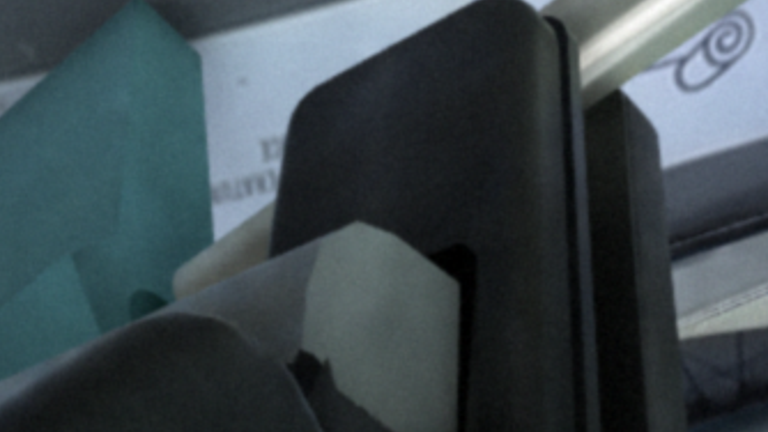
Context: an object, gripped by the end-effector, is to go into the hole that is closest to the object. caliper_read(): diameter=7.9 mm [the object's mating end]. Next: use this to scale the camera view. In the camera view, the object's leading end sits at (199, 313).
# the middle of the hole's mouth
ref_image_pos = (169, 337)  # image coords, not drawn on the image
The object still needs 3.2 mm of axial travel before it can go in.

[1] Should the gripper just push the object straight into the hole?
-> No. Tilt the object's back end 3° toward the top of the picture and 4° away from the viewer, pivoting on its leading end. Then slide it straight in.

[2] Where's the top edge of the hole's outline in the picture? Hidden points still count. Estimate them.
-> (134, 291)

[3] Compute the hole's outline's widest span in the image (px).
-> 117

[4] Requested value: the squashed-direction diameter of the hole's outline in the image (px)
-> 48

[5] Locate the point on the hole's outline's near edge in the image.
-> (150, 353)

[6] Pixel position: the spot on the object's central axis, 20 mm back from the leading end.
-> (392, 178)

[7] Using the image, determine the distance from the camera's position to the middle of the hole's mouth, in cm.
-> 10.9 cm

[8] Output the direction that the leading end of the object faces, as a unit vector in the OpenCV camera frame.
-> [-0.76, 0.56, 0.33]

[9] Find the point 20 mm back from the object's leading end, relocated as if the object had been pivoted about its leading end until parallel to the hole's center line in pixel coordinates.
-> (387, 164)

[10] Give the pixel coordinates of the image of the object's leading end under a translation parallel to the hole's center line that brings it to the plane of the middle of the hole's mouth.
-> (170, 335)
